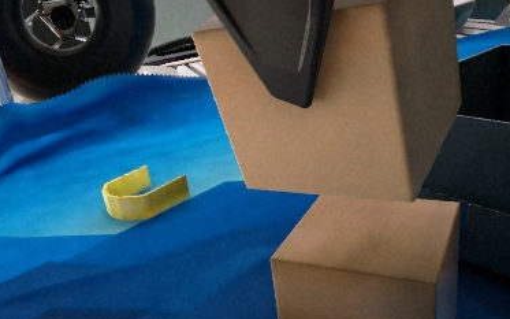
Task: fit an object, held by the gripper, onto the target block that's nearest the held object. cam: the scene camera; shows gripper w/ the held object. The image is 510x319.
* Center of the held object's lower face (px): (354, 147)
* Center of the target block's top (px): (368, 228)
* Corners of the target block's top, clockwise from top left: (322, 190), (461, 201), (437, 285), (268, 258)
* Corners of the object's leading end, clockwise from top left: (313, 108), (462, 104), (414, 204), (246, 189)
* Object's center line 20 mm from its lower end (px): (343, 97)
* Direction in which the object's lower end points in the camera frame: [0.32, 0.79, 0.51]
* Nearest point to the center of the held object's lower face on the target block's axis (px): (365, 145)
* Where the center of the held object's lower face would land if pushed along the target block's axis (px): (358, 230)
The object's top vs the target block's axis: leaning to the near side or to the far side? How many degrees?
10° to the near side
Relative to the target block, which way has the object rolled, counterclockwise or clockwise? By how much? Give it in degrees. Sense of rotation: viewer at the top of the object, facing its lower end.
6° clockwise
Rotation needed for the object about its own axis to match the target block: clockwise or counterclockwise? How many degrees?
6° counterclockwise
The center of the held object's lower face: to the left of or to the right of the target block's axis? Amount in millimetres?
3.9 mm left
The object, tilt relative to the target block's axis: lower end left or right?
Right
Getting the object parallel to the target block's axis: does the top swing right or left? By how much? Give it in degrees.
8° right
